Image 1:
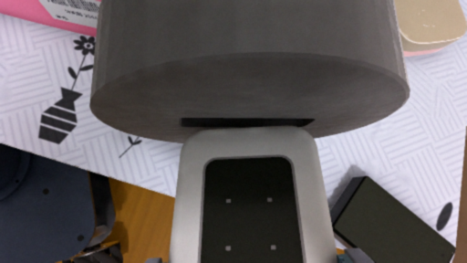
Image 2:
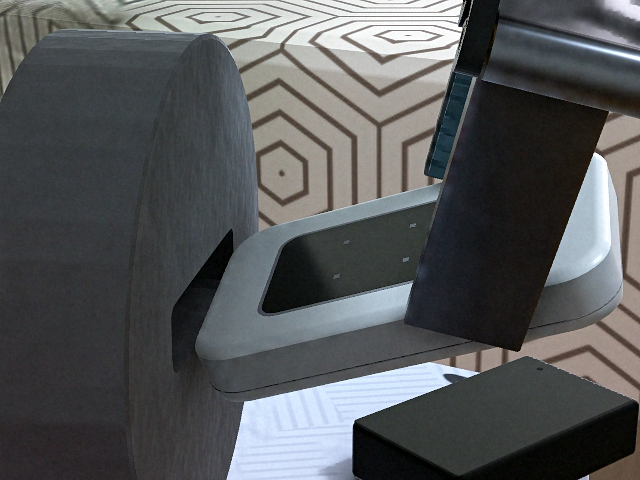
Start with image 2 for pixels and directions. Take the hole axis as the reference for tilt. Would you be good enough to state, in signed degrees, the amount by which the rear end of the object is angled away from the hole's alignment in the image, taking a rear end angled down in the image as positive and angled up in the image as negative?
-16°

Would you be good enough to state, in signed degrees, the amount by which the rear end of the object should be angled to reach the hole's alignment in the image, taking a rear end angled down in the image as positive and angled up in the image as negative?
+16°

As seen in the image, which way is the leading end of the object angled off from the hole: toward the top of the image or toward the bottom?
bottom

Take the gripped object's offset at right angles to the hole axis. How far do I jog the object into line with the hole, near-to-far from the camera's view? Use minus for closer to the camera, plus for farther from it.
-3.3 mm

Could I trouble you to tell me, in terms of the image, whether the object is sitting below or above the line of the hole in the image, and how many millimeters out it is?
Below, 4.7 mm

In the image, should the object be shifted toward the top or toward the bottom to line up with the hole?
Toward the top

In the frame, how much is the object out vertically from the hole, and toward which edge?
4.7 mm, toward the bottom edge

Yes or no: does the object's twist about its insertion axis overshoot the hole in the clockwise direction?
No

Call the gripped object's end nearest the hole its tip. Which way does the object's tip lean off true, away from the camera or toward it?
Away

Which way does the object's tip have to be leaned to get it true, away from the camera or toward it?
Toward

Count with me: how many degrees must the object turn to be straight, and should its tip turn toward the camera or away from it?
11 degrees, toward the camera.
